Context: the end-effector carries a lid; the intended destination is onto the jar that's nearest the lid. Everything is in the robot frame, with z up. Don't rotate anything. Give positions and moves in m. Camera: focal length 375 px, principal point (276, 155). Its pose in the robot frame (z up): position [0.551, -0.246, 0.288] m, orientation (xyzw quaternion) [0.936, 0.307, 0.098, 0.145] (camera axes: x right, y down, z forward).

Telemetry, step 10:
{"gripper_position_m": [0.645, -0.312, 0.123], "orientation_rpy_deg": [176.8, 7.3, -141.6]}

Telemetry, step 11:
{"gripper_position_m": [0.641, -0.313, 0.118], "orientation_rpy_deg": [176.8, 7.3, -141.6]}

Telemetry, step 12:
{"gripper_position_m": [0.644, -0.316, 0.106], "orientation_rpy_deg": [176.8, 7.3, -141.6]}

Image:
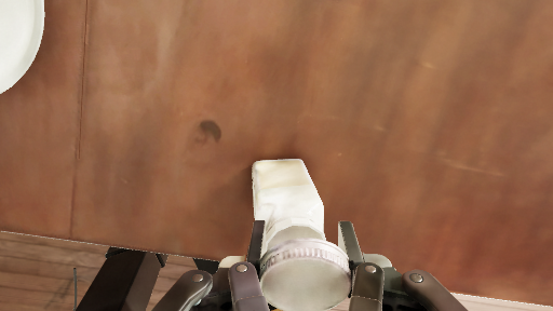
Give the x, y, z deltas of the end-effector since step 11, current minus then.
[0.003, -0.003, -0.012]
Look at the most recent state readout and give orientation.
[176.8, 7.3, -141.6]
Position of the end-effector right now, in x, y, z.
[0.644, -0.316, 0.106]
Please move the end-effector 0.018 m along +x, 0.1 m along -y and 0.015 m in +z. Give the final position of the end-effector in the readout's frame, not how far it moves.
[0.662, -0.416, 0.121]
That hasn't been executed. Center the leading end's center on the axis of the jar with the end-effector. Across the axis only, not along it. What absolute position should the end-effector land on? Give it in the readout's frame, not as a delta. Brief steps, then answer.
Now at [0.644, -0.316, 0.106]
Move by [0.010, -0.011, 0.000]
x: 0.644 + 0.010 = 0.654
y: -0.316 - 0.011 = -0.327
z: 0.106 + 0.000 = 0.106
So: [0.654, -0.327, 0.106]
